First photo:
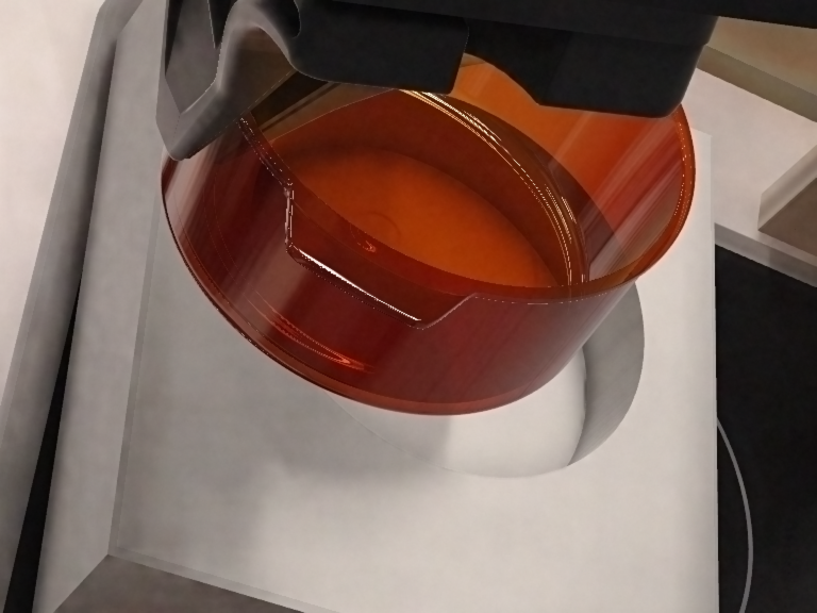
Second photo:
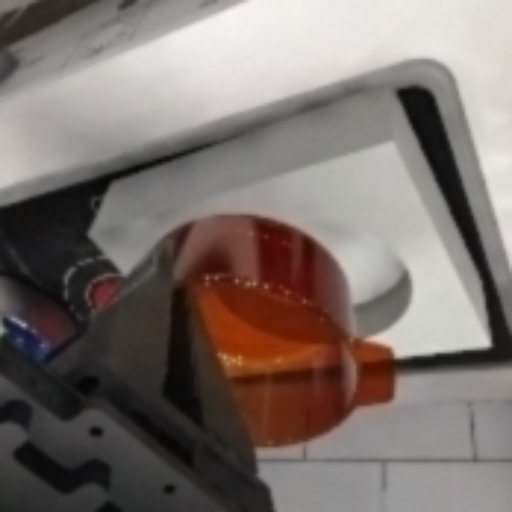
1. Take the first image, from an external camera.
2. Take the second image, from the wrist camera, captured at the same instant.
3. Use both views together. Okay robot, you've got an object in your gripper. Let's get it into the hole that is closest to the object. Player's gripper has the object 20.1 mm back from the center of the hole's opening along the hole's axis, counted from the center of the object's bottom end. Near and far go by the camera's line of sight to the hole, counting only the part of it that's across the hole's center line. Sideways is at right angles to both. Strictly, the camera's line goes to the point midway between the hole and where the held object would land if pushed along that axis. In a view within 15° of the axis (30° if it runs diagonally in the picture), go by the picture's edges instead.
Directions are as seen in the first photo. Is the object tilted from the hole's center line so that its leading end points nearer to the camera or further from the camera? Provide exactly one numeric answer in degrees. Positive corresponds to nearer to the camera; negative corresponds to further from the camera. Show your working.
If it were straight, the object would be seen about 43° from end-on
It's seen about 46° from end-on
Its rear end leans 46 - 43 = 3° further from the camera, so its leading end points nearer to the camera
Final answer: 3
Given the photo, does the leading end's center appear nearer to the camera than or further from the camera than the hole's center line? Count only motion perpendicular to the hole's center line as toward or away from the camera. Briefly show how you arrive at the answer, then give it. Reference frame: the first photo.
The first photo: leading end at [375, 233], hole at [453, 275]
The second photo: leading end at [243, 293], hole at [306, 287]
Let g be the gap along the axis, d the offset away from the first photo's camera, and s the offset to the right in the first photo
s ≈ -15.3 mm
In the first photo it looks -4.3 mm out along the axis: 0.68 g + 0.73 d + 0.02 s = -4.3
In the second photo it looks -23.6 mm across the axis (right is positive): 1.0 d - 0.05 s = -23.6
Solving: g = 20.3 mm, d = -24.4 mm
Final answer: nearer
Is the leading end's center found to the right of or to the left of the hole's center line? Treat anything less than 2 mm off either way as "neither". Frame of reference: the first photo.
left
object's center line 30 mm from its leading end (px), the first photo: [442, 122]
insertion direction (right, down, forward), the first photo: [-0.47, 0.48, 0.74]
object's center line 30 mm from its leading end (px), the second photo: [234, 353]
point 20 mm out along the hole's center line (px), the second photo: [302, 326]
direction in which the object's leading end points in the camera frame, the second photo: [0.20, -0.57, 0.79]
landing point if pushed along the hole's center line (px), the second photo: [250, 254]
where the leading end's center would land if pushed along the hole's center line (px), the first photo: [323, 290]
